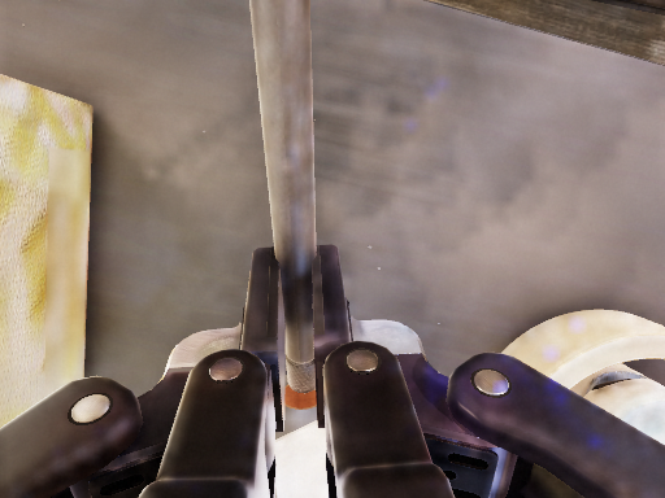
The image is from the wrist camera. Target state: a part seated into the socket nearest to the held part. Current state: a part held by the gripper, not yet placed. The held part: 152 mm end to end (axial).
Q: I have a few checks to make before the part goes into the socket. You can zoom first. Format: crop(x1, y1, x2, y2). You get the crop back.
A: crop(230, 270, 410, 450)
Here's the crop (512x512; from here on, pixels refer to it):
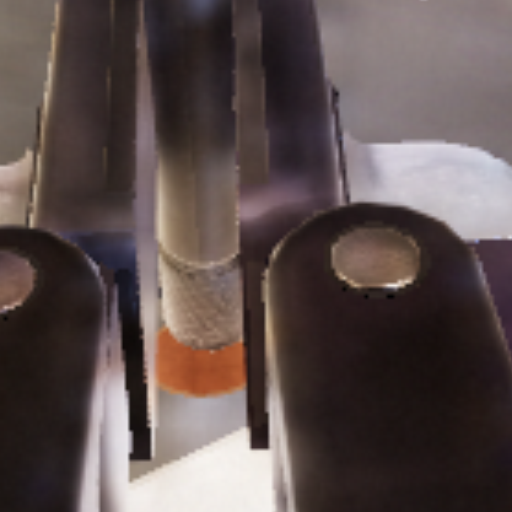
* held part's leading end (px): [209, 317]
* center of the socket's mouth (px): [208, 354]
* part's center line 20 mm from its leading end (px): [202, 197]
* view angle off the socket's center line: 53°
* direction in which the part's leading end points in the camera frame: [-0.01, 0.74, 0.67]
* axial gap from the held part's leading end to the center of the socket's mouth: 5 mm
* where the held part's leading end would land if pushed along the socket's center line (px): [212, 355]
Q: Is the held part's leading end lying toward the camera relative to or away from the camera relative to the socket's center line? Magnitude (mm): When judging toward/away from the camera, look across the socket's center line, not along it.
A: 0 mm
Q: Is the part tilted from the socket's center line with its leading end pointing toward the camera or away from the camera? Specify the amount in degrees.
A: 22° away
